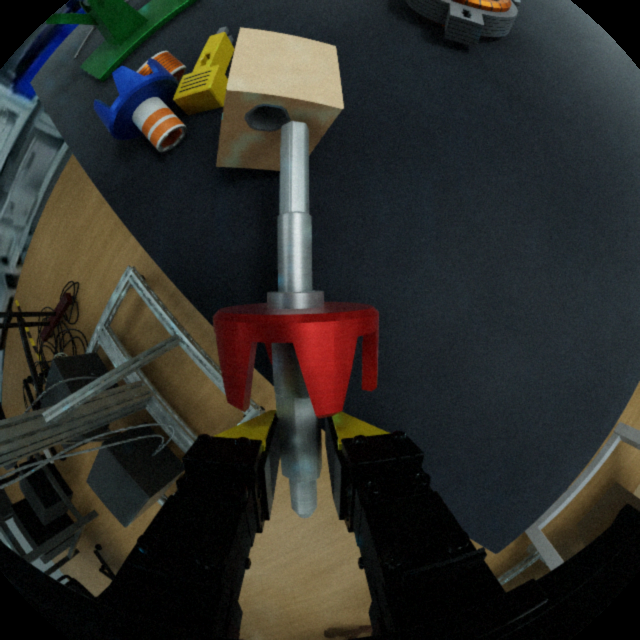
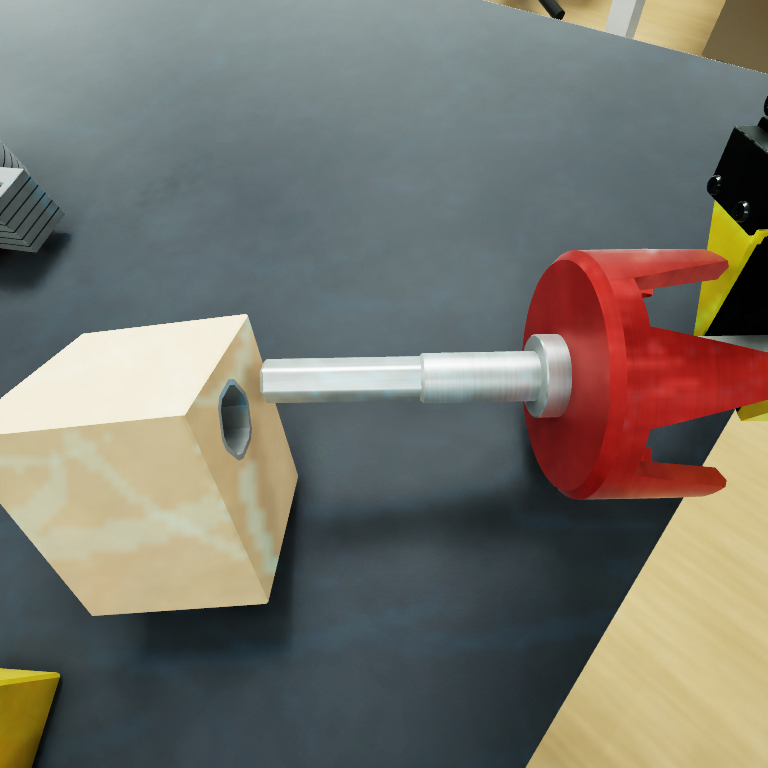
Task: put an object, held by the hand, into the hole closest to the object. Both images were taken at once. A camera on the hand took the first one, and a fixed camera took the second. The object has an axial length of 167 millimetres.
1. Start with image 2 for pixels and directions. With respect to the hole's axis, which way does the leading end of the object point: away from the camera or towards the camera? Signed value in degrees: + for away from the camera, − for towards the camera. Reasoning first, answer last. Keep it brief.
If it were straight, the object would be seen about 71° from end-on
It's seen about 75° from end-on
Its back end leans 75 - 71 = 4° away from the camera, so its leading end points towards the camera
Final answer: -4
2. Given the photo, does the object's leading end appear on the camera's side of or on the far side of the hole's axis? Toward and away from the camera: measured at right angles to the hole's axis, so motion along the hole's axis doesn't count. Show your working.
Image 2: leading end at [264, 381], hole at [236, 419]
Image 1: leading end at [295, 126], hole at [267, 118]
Let g be the gap along the axis, d the offset away from image 2's camera, and s the offset downward in image 2
s ≈ -8.2 mm
In image 2 it looks 7.2 mm out along the axis: 0.92 g + 0.38 d + 0.02 s = 7.2
In image 1 it looks 10.8 mm across the axis (right is positive): 0.73 d - 0.68 s = 10.8
Solving: g = 5.0 mm, d = 7.2 mm
Final answer: far side
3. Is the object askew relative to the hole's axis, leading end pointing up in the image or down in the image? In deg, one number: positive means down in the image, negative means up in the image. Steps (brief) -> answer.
Leading end at [264, 381]
50 mm back along its center line: [472, 377]
If it were straight, that would be at [473, 358]
The difference has a component of 18.2 px down in the image
At about 4.23 px/mm, that's 18.2 / 4.23 = 4.3 mm
Its back end leans asin(4.3 / 50) = 5° that way, so its leading end points up in the image
Final answer: -5
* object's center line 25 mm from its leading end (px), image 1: [294, 183]
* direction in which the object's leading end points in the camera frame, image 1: [-0.01, -0.99, -0.13]
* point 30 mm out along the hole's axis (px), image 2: [367, 406]
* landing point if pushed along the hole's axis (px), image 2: [244, 383]
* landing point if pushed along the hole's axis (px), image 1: [294, 117]
